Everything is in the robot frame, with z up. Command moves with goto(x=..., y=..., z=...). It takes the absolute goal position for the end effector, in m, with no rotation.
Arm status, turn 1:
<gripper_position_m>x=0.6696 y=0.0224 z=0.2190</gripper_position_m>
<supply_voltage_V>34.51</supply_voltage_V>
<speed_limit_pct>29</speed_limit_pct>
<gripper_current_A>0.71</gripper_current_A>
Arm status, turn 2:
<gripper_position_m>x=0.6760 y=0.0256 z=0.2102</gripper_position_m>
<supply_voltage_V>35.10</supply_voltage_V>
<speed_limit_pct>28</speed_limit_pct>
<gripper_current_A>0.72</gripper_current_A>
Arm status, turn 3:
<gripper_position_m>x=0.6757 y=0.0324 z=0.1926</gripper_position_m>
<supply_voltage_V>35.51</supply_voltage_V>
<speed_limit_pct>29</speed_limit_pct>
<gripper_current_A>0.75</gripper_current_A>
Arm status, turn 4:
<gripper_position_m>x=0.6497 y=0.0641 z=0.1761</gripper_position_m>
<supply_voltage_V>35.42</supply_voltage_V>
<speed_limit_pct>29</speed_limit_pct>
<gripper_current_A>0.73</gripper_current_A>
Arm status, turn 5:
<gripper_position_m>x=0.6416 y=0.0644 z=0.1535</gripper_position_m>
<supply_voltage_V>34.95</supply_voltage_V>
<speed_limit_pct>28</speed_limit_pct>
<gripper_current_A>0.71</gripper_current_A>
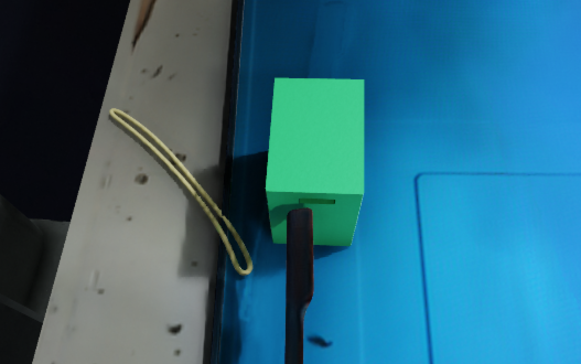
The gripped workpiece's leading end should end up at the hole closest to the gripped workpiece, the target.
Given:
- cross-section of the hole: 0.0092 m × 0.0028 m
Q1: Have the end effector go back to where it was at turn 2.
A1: goto(x=0.6760, y=0.0256, z=0.2102)
